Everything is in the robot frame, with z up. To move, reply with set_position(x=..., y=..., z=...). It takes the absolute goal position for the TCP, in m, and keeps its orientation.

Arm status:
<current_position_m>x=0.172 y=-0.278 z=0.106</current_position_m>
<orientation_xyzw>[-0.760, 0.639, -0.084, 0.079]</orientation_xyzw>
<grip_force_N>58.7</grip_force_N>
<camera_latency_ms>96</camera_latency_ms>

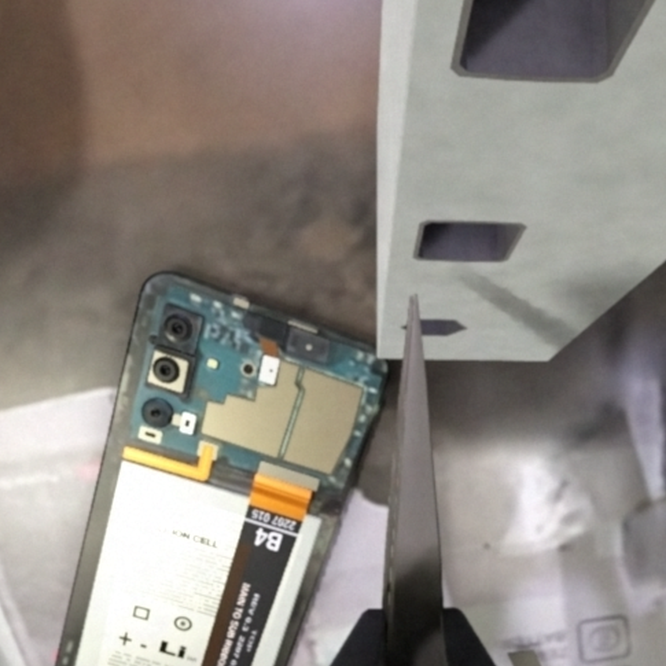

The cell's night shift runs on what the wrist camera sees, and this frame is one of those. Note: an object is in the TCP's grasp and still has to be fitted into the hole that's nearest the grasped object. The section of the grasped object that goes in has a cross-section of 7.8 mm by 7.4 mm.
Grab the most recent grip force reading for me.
58.7 N
